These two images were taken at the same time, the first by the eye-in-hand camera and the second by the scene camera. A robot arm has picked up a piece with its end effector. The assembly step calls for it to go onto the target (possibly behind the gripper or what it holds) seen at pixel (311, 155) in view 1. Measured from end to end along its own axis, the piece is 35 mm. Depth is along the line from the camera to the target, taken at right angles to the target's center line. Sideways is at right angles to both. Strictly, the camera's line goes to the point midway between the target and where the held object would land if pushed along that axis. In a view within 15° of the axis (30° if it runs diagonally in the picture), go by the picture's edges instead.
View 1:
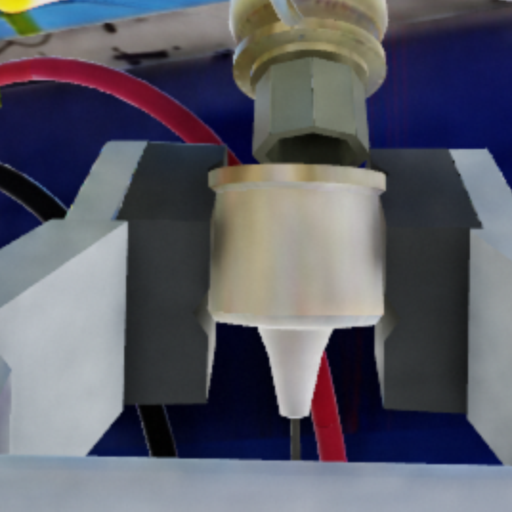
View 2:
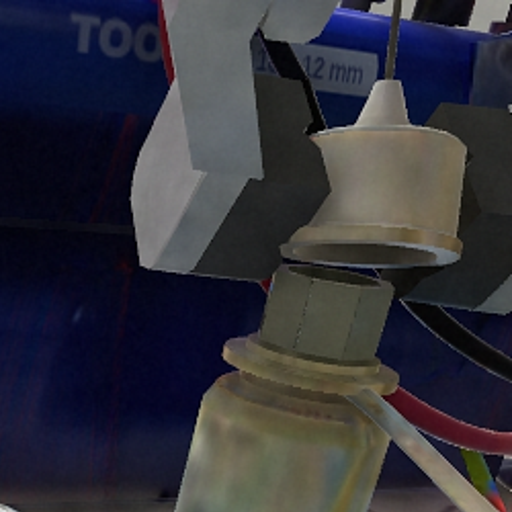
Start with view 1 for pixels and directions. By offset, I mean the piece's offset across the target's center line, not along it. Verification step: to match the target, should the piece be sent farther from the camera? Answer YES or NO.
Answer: YES

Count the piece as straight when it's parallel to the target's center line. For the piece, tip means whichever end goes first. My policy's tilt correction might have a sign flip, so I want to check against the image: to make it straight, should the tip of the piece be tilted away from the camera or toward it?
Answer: The tip should be tilted away from the camera.

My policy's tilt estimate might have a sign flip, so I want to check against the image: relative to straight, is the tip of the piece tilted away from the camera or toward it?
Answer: The tip is tilted toward the camera.

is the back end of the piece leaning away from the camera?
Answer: yes

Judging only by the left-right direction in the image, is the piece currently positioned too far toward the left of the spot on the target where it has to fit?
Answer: Yes

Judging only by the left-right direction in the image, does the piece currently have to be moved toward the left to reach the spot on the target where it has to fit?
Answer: No

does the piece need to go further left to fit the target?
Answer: no
